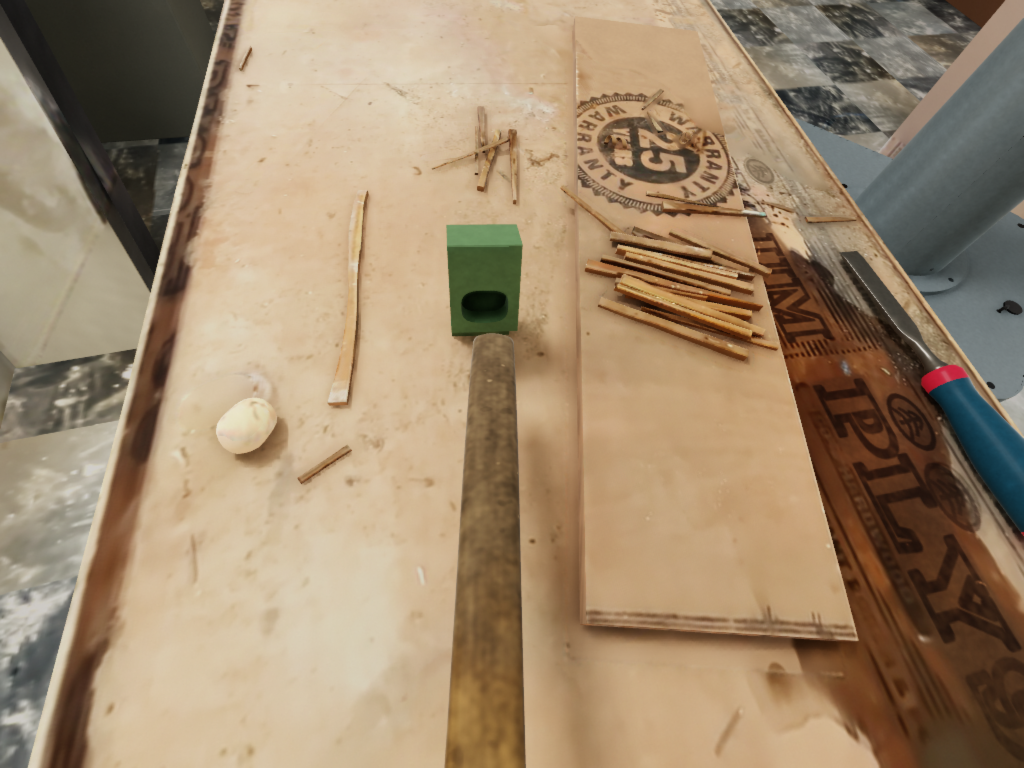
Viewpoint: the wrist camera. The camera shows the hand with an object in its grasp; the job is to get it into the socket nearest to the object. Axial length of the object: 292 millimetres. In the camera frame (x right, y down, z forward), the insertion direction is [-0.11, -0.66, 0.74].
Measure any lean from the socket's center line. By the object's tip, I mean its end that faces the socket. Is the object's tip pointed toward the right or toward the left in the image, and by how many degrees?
Toward the right, 6°
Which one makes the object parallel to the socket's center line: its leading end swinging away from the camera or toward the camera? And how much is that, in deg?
Away, 1°
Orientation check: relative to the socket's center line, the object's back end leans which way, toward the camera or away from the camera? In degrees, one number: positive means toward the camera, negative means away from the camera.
-1
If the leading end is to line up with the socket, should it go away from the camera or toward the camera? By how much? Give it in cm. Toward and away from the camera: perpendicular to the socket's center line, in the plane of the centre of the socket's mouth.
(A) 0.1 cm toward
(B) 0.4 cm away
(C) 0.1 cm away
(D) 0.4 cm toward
D
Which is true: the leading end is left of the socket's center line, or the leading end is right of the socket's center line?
Right
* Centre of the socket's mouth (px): [484, 307]
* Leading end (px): [493, 342]
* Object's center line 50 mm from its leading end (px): [492, 402]
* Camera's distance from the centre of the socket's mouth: 30.8 cm
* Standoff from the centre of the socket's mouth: 3.4 cm
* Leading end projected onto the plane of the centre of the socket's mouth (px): [488, 311]
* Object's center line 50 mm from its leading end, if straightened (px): [501, 400]
